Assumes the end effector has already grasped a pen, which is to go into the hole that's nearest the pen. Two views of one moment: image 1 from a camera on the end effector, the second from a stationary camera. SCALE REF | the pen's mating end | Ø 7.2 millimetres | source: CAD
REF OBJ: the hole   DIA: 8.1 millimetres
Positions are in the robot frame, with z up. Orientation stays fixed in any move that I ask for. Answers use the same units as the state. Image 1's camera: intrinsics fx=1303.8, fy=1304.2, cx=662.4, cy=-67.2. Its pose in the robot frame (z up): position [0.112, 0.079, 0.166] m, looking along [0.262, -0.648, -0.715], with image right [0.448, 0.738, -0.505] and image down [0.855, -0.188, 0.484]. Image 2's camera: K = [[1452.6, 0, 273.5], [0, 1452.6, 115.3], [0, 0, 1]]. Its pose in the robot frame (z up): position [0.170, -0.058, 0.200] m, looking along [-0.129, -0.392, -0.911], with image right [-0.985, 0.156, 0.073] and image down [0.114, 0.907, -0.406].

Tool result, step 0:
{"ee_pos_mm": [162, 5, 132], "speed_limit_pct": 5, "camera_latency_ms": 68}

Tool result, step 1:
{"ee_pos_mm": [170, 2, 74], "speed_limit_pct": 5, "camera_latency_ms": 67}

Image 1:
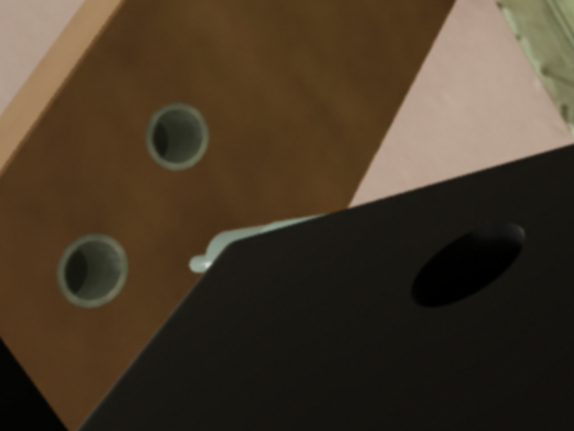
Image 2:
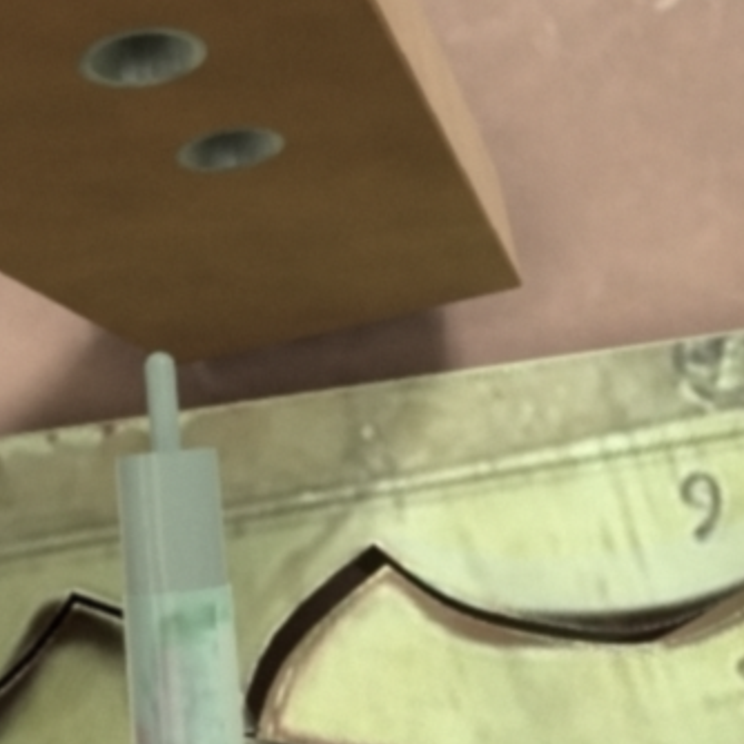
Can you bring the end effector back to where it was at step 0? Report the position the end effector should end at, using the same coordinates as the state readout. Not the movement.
[162, 5, 132]
